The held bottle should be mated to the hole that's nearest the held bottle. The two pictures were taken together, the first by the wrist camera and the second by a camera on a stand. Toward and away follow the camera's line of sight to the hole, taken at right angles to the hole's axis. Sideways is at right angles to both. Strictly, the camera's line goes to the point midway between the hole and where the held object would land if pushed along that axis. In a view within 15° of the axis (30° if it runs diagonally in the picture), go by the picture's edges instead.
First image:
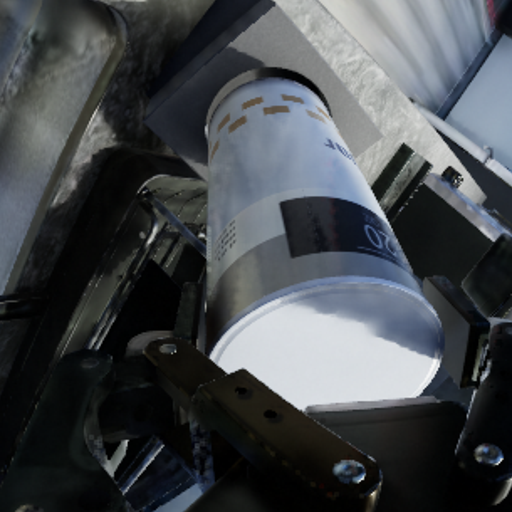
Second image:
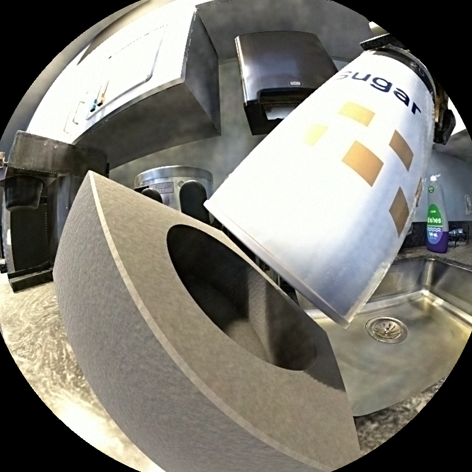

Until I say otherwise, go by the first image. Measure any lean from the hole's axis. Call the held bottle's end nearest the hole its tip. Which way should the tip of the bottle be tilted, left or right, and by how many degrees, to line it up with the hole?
Left, 2 degrees
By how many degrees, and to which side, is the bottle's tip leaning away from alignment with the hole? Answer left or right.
2 degrees, right
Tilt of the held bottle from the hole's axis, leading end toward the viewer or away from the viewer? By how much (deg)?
toward, 3°
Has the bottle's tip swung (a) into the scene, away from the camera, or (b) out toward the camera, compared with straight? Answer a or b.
b
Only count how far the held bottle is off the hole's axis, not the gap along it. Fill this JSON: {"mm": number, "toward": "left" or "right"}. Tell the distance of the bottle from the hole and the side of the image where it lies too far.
{"mm": 1.2, "toward": "left"}
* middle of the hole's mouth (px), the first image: [269, 129]
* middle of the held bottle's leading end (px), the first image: [270, 136]
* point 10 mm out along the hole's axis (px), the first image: [271, 134]
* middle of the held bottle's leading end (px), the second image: [275, 265]
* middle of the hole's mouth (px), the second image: [251, 287]
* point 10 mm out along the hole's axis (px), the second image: [267, 270]
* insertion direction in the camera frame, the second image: [-0.66, 0.75, 0.11]
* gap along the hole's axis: 13.9 mm
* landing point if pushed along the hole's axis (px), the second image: [253, 288]
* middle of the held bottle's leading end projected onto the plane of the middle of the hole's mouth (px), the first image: [267, 129]
